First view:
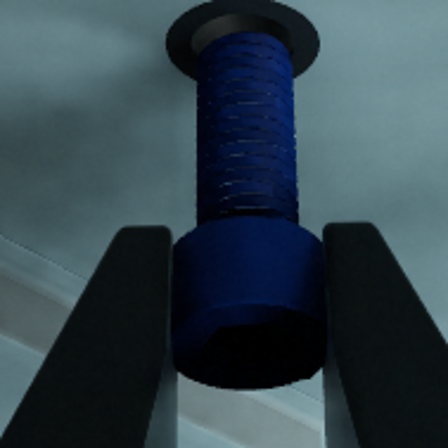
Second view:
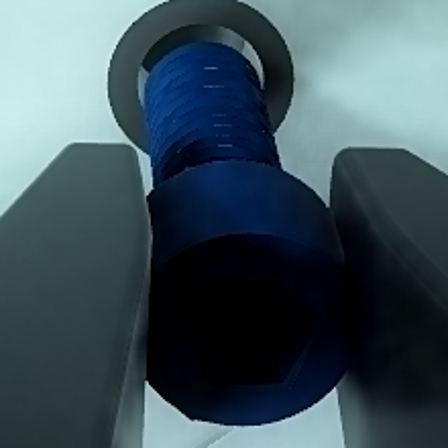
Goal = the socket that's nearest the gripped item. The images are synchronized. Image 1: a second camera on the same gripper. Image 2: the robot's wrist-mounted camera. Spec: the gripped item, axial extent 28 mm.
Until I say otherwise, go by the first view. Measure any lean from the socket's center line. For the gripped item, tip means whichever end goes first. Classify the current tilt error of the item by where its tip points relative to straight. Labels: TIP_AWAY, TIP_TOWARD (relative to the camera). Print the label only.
TIP_AWAY
